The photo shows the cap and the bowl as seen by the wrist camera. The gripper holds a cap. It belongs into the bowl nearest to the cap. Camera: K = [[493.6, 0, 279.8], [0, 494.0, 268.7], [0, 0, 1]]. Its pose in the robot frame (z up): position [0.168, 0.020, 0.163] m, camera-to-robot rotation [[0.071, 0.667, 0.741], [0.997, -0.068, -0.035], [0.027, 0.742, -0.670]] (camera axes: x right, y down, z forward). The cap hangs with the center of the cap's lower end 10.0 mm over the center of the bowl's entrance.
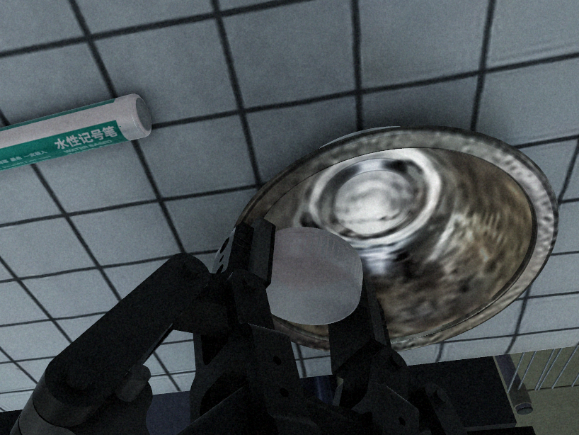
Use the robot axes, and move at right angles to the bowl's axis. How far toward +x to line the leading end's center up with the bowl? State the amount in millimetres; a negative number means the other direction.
17.5

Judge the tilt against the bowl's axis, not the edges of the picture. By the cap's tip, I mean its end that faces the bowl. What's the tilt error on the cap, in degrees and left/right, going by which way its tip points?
12.2° right

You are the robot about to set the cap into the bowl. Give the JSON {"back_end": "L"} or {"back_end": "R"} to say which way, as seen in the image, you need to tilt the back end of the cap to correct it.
{"back_end": "R"}

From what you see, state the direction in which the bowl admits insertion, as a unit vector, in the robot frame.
[0.00, 0.00, -1.00]

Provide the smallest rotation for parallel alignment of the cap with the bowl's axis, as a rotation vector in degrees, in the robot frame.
[-12, -1, 0]

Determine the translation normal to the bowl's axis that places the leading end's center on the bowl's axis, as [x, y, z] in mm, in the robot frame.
[17.5, 32.1, 0.0]

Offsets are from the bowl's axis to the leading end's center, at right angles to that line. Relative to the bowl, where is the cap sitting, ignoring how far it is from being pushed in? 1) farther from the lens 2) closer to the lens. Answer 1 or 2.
2

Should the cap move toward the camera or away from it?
away

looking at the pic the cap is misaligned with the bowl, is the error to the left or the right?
to the left

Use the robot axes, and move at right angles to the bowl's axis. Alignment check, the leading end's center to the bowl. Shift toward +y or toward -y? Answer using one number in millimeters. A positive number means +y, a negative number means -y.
32.1
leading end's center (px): (308, 264)
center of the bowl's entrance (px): (384, 269)
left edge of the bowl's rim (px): (245, 291)
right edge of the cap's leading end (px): (362, 264)
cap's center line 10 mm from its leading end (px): (305, 284)
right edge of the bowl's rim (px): (535, 246)
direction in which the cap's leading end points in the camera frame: [0.18, -0.75, 0.64]
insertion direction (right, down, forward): [-0.03, -0.74, 0.67]
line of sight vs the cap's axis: 49.3°
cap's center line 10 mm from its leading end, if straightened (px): (310, 284)
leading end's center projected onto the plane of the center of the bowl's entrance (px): (307, 246)
